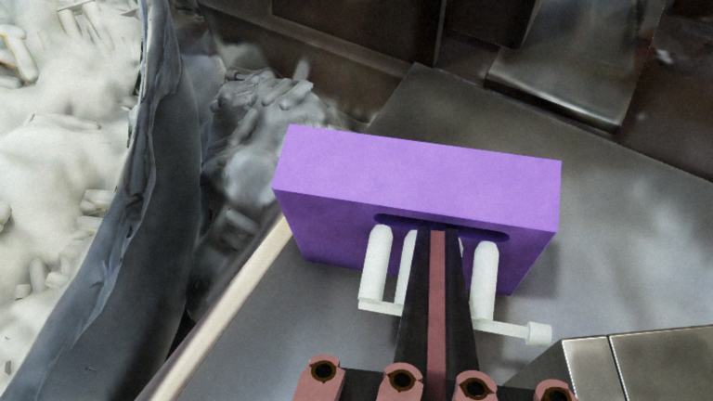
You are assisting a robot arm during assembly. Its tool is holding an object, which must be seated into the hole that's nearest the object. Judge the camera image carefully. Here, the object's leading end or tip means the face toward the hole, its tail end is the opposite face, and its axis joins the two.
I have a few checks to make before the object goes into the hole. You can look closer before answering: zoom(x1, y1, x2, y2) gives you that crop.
zoom(310, 90, 550, 330)
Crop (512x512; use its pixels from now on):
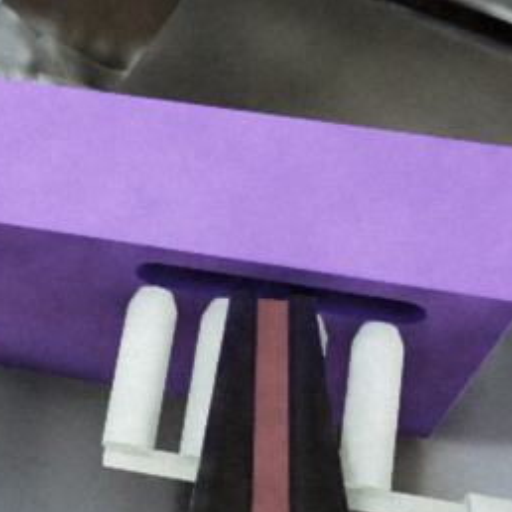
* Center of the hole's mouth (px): (277, 293)
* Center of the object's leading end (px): (266, 310)
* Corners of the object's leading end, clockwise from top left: (134, 282), (405, 325), (397, 337), (135, 296)
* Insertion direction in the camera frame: [0.20, -0.89, 0.41]
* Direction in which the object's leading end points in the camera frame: [0.19, -0.91, 0.36]

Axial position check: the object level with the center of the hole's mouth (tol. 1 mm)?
Yes
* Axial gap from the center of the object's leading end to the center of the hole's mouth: 0.6 mm
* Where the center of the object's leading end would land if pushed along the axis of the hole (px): (266, 307)

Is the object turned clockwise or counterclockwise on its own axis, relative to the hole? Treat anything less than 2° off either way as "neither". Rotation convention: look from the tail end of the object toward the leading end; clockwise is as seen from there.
neither

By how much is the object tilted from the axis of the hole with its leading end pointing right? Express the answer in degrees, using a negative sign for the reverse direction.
0

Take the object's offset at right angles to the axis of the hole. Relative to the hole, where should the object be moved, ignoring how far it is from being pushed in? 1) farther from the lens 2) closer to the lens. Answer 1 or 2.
2

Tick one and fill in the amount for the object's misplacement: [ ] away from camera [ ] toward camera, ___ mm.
Away from camera, 6.6 mm

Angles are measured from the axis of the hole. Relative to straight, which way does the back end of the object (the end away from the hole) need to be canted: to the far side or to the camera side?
Camera side

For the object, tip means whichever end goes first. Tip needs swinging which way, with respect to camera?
Away from the camera.
